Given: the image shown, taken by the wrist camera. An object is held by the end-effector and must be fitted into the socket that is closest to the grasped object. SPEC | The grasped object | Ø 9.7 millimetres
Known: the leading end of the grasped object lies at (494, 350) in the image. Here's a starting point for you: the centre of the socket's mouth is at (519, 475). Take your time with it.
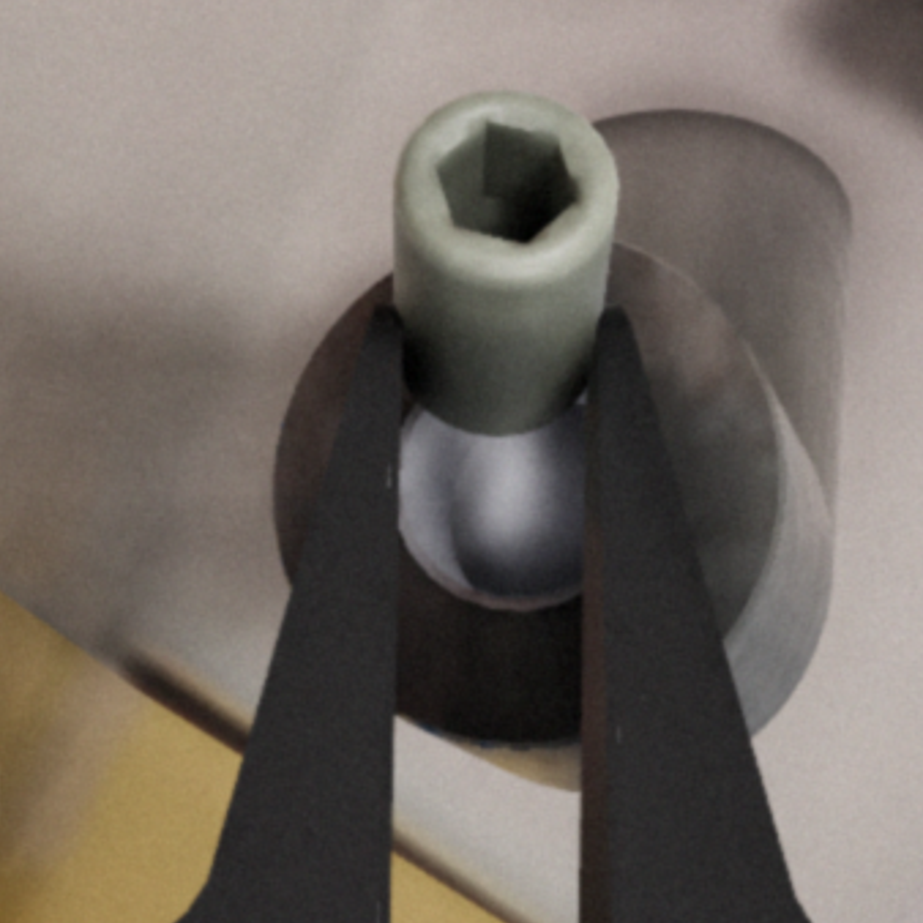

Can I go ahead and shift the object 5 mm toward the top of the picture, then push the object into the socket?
No. That move goes the wrong way. Swing the object's rear end 14.9 degrees to the left and 11.2 degrees toward the bottom of the picture, pivoting on its leading end. Shift the object 5 mm toward the bottom of the picture. Then guide it straight in.
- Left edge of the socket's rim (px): (400, 483)
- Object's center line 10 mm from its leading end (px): (501, 250)
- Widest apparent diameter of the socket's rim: 246 px
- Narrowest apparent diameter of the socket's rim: 236 px
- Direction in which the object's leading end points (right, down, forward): [0.03, 0.57, 0.82]
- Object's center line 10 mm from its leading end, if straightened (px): (444, 293)
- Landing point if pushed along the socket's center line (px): (524, 383)
